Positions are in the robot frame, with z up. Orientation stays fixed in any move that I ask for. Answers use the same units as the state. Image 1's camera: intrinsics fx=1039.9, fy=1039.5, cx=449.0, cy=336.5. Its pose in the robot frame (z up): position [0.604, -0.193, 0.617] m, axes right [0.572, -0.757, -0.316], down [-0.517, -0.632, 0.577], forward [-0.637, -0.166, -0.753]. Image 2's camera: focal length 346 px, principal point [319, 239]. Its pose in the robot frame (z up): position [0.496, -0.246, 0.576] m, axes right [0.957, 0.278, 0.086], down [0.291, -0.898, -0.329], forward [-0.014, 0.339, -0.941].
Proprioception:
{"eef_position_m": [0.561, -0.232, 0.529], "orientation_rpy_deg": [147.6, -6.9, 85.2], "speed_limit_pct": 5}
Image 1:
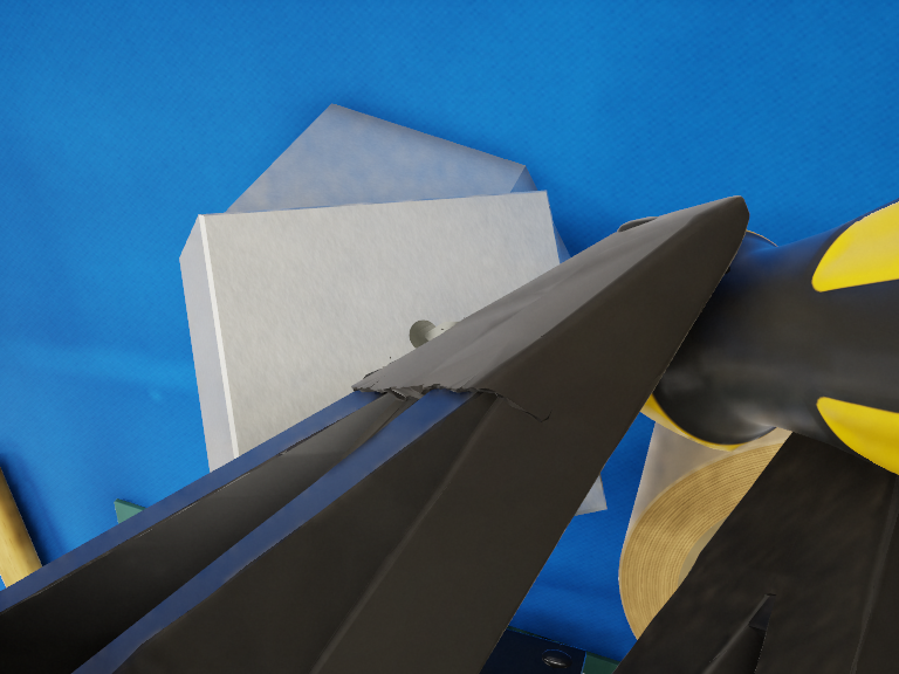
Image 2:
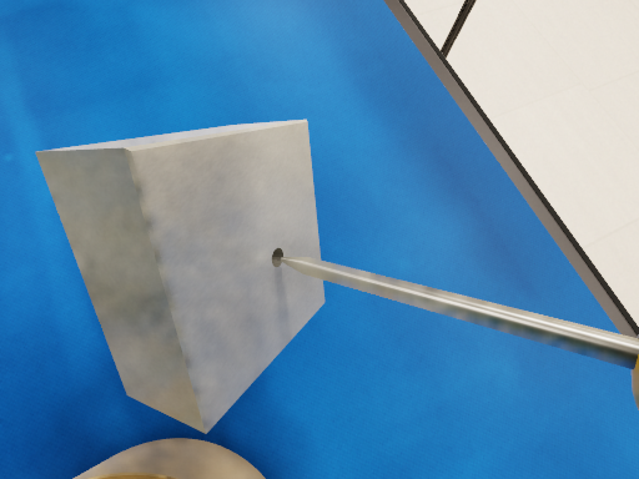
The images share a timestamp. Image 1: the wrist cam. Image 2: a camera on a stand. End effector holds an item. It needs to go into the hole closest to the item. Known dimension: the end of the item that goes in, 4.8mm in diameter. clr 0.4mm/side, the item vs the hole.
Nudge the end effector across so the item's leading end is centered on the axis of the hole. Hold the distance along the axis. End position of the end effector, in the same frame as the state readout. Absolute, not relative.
[0.561, -0.232, 0.529]
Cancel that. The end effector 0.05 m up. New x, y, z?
[0.561, -0.232, 0.579]
